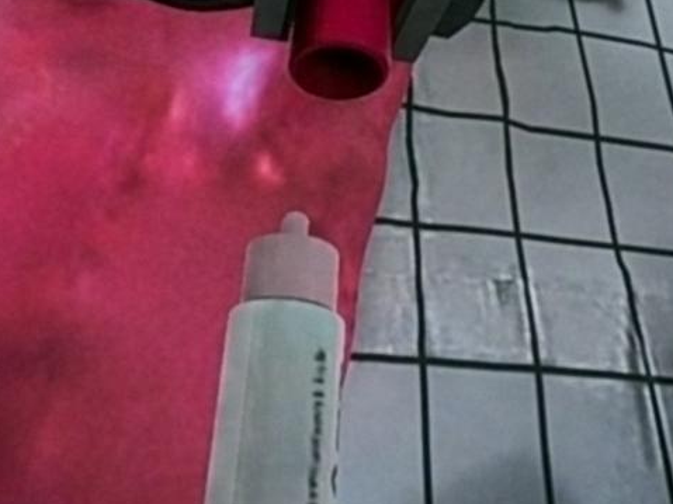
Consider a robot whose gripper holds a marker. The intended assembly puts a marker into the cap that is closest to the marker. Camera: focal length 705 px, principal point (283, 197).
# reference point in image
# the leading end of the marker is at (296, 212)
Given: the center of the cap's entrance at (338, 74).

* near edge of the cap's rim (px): (341, 46)
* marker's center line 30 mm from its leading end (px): (276, 434)
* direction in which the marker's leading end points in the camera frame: [0.09, -0.89, 0.45]
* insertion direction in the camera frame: [0.08, -0.90, 0.44]
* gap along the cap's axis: 25.7 mm
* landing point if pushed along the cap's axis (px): (308, 64)
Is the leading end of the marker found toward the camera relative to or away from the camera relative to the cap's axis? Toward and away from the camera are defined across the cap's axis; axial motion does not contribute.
toward
